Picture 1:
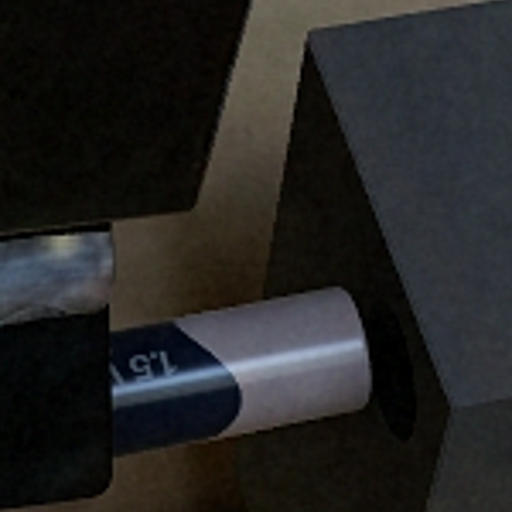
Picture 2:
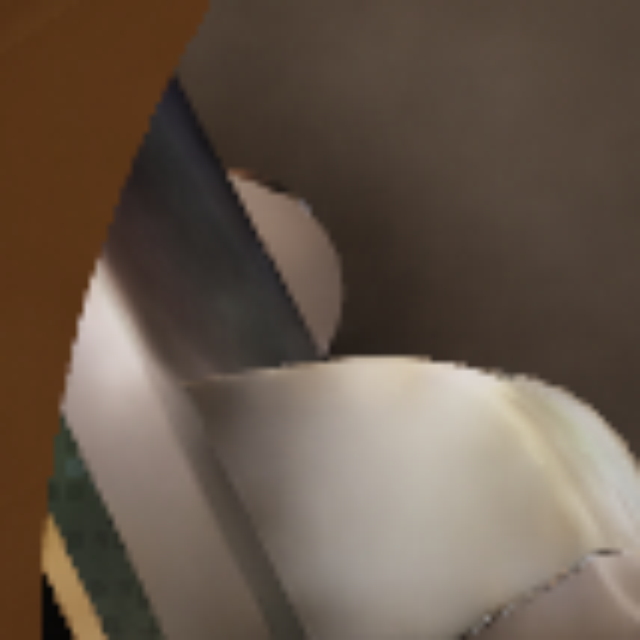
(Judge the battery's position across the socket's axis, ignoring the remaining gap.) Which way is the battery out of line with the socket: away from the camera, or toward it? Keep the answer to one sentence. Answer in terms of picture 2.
It is out of line toward the camera.
